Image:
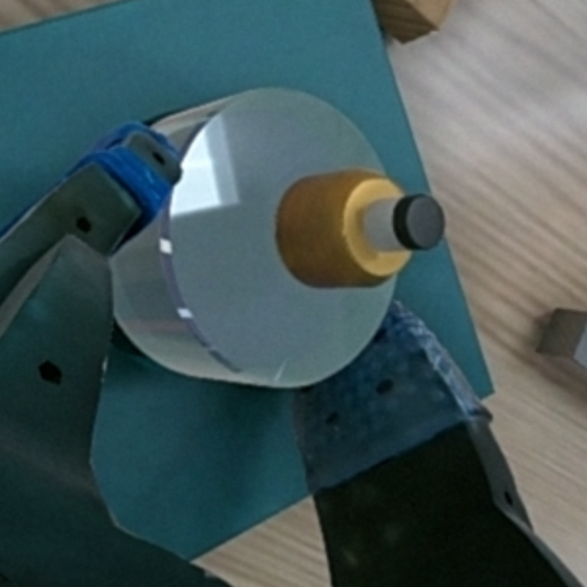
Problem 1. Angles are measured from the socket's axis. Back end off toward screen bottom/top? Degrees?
Toward screen top, 4.7°

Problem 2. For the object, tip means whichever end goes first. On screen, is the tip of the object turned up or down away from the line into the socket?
down

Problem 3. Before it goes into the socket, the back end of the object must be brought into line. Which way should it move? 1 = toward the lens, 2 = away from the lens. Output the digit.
1

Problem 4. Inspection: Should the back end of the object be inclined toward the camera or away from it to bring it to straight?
The back end should be inclined 12.2° toward the camera.
